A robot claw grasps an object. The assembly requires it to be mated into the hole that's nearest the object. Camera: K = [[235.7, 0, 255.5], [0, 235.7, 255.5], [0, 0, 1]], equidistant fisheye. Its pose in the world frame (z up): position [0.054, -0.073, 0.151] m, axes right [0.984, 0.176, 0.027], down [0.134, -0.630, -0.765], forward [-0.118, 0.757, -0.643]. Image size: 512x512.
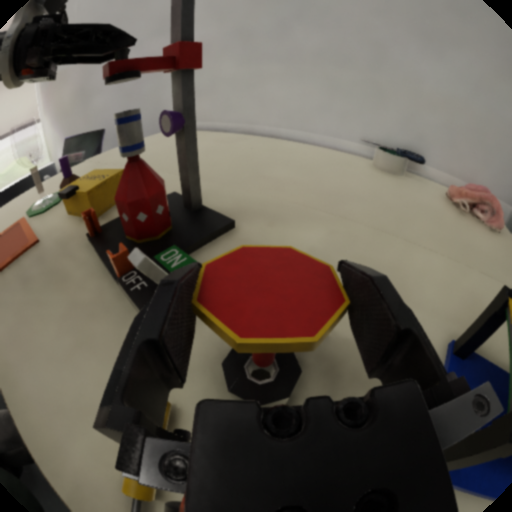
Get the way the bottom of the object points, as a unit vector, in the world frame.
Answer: [0.01, -0.14, -0.99]
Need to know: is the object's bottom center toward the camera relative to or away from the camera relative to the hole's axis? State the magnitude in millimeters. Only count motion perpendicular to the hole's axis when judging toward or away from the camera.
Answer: away, 4.6 mm
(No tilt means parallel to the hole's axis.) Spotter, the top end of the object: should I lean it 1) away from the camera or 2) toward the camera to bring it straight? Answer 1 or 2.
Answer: 2
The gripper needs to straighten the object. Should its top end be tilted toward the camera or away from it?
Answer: toward
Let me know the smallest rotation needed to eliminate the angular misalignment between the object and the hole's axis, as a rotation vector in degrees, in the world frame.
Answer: [8, 1, 0]
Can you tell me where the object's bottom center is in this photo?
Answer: [263, 360]
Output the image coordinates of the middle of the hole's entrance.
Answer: [261, 368]
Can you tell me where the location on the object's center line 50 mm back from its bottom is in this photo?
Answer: [269, 298]
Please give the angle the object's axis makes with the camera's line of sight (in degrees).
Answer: 33°
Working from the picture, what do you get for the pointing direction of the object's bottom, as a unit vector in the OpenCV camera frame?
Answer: [-0.04, 0.85, 0.53]
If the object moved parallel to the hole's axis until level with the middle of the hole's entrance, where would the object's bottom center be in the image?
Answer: [262, 361]
